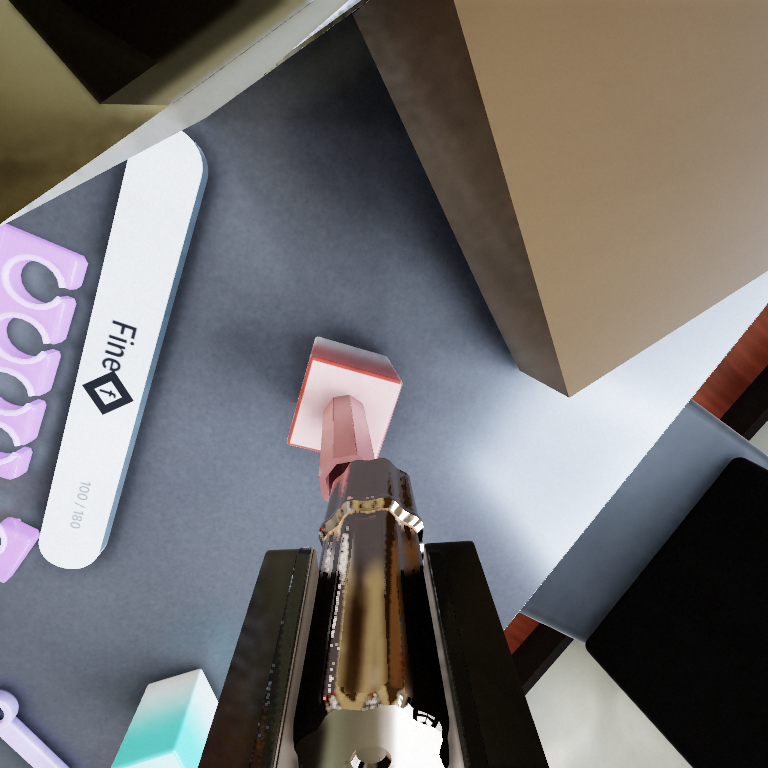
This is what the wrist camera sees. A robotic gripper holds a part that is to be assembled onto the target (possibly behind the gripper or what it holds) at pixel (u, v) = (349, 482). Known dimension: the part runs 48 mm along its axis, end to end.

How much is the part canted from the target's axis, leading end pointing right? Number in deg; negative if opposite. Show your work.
Leading end at [372, 493]
30 mm back along its center line: [372, 611]
If it were straight, that would be at [391, 606]
The difference has a component of 20.5 px left
At about 7.3 px/mm, that's 20.5 / 7.3 = 2.8 mm
Its tail end leans asin(2.8 / 30) = 5° that way, so its leading end points right
Final answer: 5

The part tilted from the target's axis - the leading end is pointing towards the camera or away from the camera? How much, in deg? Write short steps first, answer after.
Leading end at [372, 493]
30 mm back along its center line: [372, 611]
If it were straight, that would be at [391, 606]
The difference has a component of 2.7 px away from the camera
At about 5.92 px/mm, that's 2.7 / 5.92 = 0.5 mm
Its tail end leans asin(0.5 / 30) = 1° that way, so its leading end points towards the camera
Final answer: 1° towards

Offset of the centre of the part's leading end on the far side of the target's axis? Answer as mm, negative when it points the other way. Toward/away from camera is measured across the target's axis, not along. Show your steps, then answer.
Leading end at [372, 493], target at [349, 482]
Gap along the axis ≈ 4.5 mm
Pushed straight on, it lands at [370, 482]
Its miss has a component of 3.1 px away from the camera
Scale that way ≈ 4.16 px/mm
Offset = 3.1 / 4.16 = 0.7 mm
Final answer: 0.7
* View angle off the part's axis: 32°
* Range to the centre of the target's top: 9.3 cm
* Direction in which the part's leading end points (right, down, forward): [-0.02, -0.29, 0.96]
